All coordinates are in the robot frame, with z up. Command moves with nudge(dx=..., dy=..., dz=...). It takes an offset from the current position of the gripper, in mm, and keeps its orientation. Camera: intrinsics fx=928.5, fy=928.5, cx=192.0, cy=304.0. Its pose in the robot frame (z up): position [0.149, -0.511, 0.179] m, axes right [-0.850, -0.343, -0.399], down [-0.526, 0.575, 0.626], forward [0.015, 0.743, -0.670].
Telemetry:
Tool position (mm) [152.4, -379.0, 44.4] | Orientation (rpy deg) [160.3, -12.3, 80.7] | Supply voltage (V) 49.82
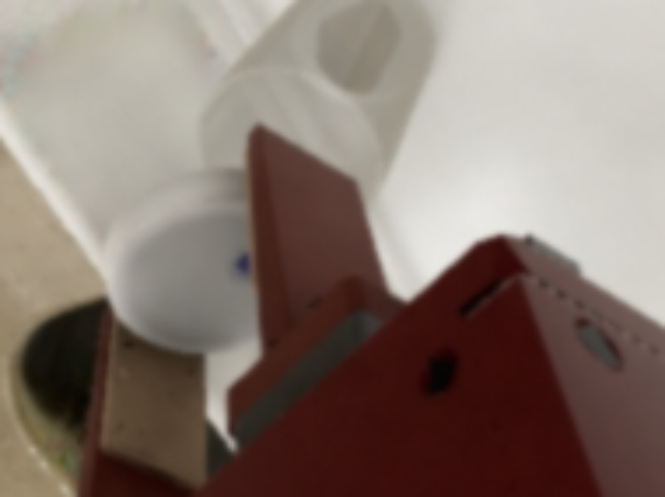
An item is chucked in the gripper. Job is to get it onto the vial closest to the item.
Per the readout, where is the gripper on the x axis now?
152.4 mm
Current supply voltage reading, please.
49.82 V
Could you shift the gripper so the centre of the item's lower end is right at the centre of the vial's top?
nudge(dx=-2.4, dy=-16.2, dz=-17.4)
